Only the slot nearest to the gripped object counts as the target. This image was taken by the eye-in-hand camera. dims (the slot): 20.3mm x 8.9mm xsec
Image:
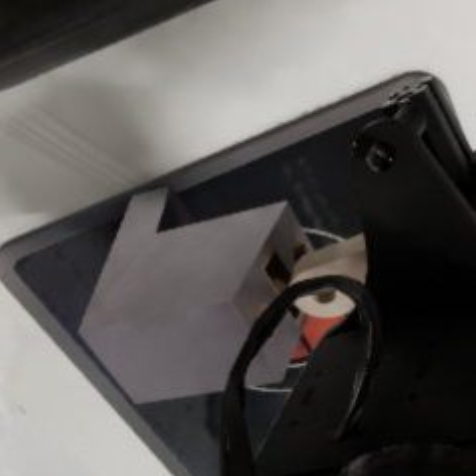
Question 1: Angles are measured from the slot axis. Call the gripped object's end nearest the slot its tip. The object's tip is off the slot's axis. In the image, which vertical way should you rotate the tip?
Up

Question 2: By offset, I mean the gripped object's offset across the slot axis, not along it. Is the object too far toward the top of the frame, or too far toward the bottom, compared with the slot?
Too far toward the bottom

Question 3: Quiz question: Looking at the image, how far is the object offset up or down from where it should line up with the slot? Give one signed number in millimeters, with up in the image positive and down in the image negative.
-3.4 mm

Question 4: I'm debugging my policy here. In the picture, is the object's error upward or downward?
Downward
